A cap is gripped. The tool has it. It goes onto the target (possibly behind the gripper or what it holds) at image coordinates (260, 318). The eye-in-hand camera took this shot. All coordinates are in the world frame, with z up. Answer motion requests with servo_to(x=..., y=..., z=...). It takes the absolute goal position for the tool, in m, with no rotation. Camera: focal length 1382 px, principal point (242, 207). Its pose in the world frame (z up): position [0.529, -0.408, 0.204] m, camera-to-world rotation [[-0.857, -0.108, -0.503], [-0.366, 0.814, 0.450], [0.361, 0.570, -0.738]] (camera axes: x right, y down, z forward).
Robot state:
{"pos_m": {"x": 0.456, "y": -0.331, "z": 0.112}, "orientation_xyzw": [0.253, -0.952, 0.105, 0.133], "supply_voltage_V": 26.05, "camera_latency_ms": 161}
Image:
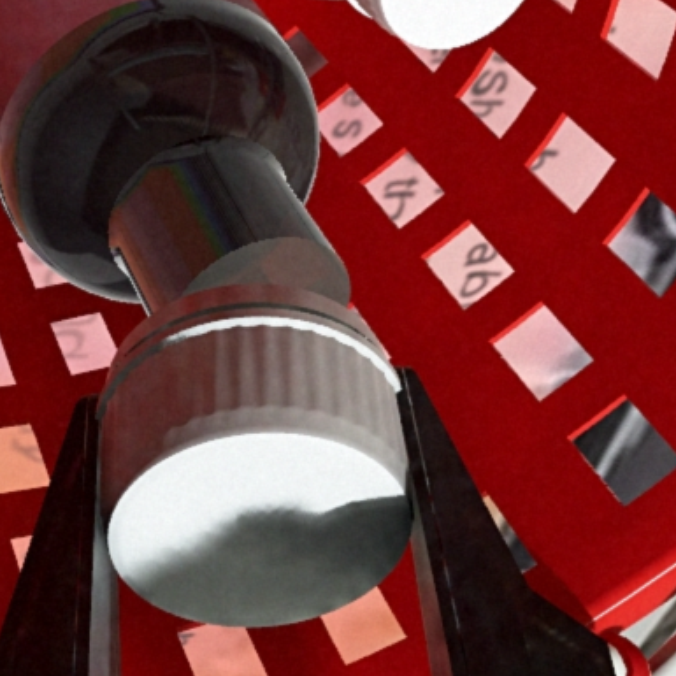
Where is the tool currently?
{"x": 0.456, "y": -0.331, "z": 0.112}
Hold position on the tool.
servo_to(x=0.456, y=-0.331, z=0.112)
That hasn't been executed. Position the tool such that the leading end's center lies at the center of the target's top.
servo_to(x=0.449, y=-0.331, z=0.100)
